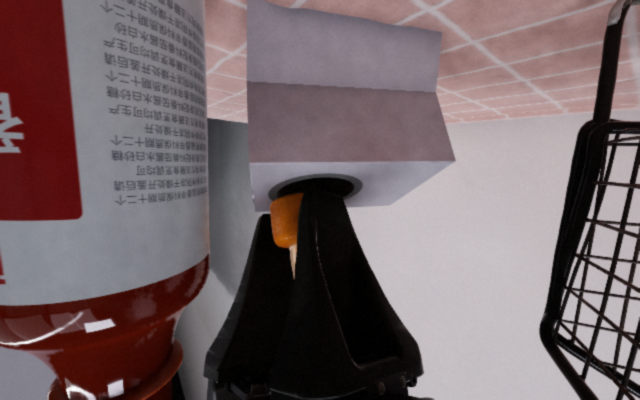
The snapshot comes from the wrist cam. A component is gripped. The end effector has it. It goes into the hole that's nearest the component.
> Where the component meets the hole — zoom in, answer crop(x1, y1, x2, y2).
crop(180, 110, 350, 280)
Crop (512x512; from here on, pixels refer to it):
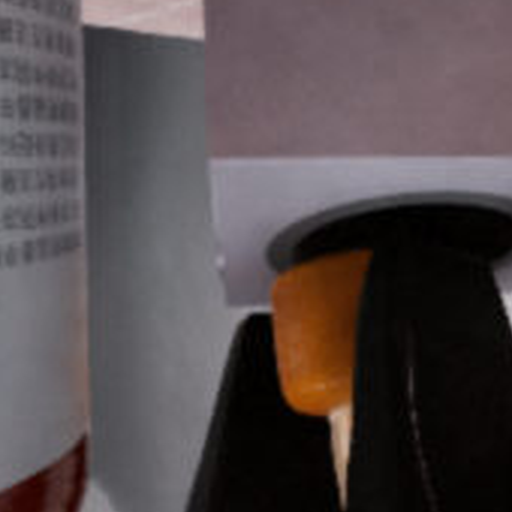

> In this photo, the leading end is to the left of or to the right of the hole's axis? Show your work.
Leading end at [365, 280], hole at [409, 248]
Gap along the axis ≈ 1.0 mm
Pushed straight in, it lands at [365, 275]
Its miss has a component of 46.4 px left
Scale that way ≈ 6.09 px/mm
Offset = 46.4 / 6.09 = 7.6 mm
Final answer: left

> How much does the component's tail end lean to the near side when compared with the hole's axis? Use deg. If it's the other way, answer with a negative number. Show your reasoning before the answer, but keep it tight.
If it were straight, the component would be seen about 73° from end-on
It's seen about 72° from end-on
Its tail end leans 73 - 72 = 1° to the near side, so its leading end points to the far side
Final answer: 1

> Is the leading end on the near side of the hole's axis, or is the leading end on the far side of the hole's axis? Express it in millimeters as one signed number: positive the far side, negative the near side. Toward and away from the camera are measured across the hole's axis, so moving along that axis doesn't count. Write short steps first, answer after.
Leading end at [365, 280], hole at [409, 248]
Gap along the axis ≈ 1.0 mm
Pushed straight in, it lands at [365, 275]
Its miss has a component of 21.7 px to the far side
Scale that way ≈ 1.92 px/mm
Offset = 21.7 / 1.92 = 11.3 mm
Final answer: 11.3
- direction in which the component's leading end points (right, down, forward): [-0.13, -0.94, 0.31]
